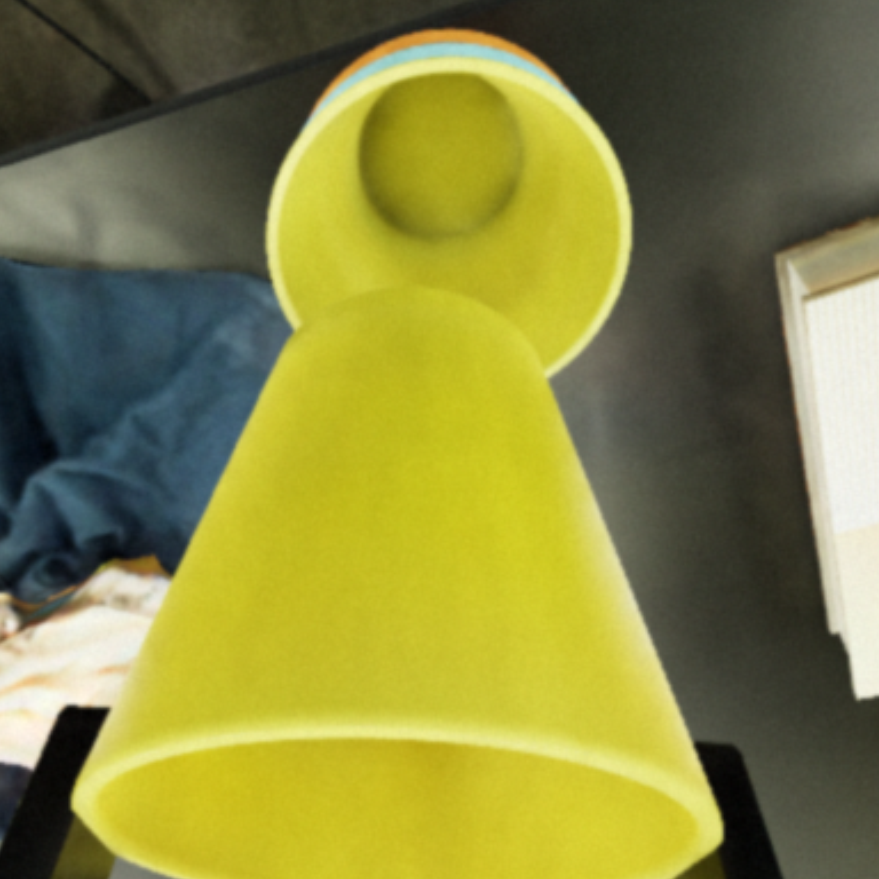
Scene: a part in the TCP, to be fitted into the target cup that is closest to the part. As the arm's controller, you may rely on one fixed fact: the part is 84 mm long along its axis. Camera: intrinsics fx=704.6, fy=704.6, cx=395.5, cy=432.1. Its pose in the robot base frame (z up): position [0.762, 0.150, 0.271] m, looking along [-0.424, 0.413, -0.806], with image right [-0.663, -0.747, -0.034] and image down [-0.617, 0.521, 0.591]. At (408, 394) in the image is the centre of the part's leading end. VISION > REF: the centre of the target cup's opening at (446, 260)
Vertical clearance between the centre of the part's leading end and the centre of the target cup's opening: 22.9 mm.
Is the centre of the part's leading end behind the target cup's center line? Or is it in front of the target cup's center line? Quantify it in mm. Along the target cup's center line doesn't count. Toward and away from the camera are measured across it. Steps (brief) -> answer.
Leading end at (408, 394), target cup at (446, 260)
Gap along the axis ≈ 22.9 mm
Pushed straight in, it lands at (410, 341)
Its miss has a component of 80.5 px away from the viewer
Scale that way ≈ 4.05 px/mm
Offset = 80.5 / 4.05 = 19.9 mm
Final answer: 19.9 mm behind
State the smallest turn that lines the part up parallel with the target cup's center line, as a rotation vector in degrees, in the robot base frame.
[7, 7, 0]
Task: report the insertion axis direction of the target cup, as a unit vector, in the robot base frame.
[0.00, 0.00, -1.00]
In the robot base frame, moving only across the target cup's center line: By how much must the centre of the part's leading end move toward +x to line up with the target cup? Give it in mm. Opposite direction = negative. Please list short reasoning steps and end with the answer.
Move to the right ≈ 8.3 mm, along [-0.64, -0.77, 0.00]
Move away from the viewer ≈ -19.9 mm, along [-0.77, 0.64, 0.00]
x: 8.3 × -0.64 + -19.9 × -0.77 = 10.0 mm
Final answer: 10.0
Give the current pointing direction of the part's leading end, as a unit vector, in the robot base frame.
[0.13, -0.12, -0.98]
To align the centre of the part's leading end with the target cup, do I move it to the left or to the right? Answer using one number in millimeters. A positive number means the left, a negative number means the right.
-8.3
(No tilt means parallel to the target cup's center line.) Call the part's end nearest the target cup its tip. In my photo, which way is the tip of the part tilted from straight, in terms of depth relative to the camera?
Toward the camera
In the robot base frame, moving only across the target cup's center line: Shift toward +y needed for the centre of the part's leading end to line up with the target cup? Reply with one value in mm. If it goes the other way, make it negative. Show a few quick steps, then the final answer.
Move to the right ≈ 8.3 mm, along [-0.64, -0.77, 0.00]
Move away from the viewer ≈ -19.9 mm, along [-0.77, 0.64, 0.00]
y: 8.3 × -0.77 + -19.9 × 0.64 = -19.1 mm
Final answer: -19.1
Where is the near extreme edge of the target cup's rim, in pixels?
(448, 70)
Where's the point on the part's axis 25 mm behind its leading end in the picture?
(405, 487)
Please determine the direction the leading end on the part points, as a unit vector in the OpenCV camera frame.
[0.04, -0.72, 0.69]
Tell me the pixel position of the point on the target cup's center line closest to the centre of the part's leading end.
(449, 307)
